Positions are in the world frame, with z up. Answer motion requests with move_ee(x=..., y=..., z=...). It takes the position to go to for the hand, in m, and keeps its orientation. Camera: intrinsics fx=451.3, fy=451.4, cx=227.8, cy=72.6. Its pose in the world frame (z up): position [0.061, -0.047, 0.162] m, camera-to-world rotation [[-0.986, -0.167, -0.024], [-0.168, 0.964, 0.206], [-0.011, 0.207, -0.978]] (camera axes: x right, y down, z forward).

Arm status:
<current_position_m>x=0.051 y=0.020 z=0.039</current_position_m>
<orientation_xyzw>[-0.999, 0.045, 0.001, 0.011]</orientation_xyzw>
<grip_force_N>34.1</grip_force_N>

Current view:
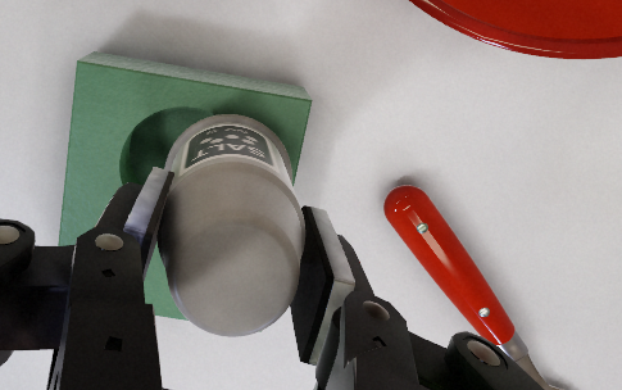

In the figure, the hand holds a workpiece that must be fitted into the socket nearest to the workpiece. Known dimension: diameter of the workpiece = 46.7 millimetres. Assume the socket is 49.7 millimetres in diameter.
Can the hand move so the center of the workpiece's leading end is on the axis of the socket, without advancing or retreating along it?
move_ee(x=0.067, y=0.023, z=0.039)

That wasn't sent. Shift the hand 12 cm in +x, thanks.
move_ee(x=0.171, y=0.020, z=0.039)

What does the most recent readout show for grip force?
34.1 N
